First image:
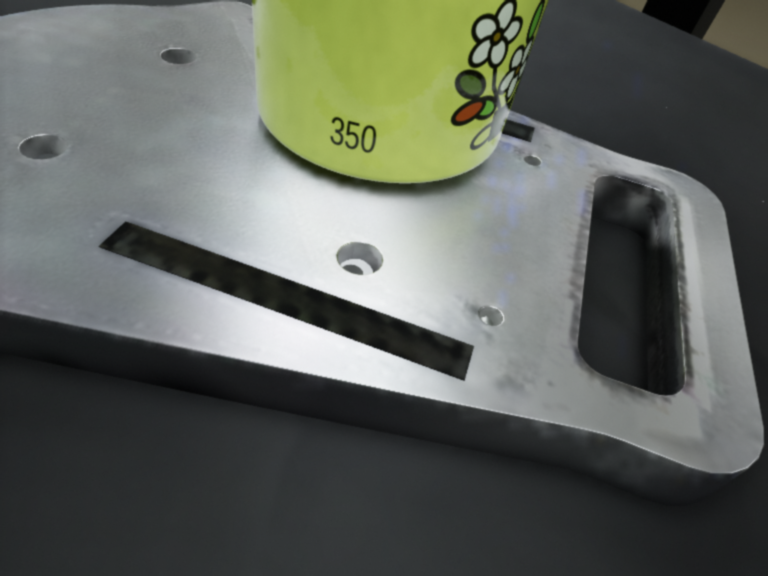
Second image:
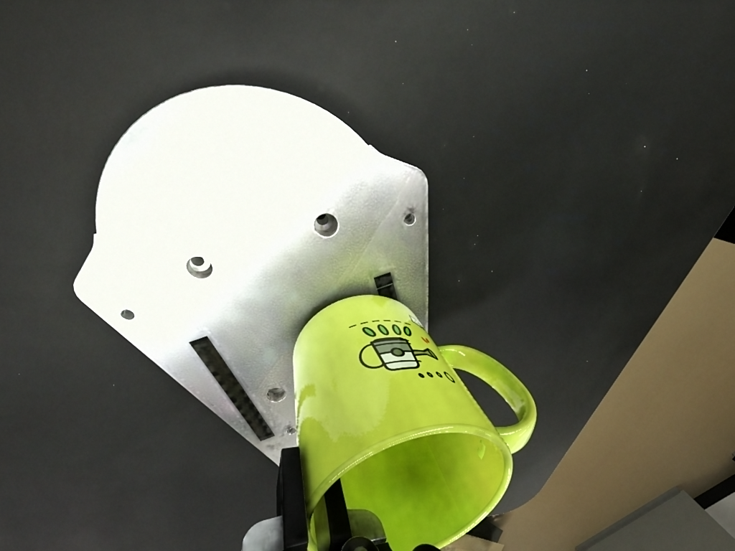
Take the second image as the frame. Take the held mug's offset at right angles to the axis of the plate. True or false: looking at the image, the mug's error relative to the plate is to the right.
True
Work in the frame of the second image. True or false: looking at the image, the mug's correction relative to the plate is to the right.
False
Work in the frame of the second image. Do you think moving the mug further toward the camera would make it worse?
No
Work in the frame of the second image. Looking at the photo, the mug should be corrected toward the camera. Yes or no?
Yes
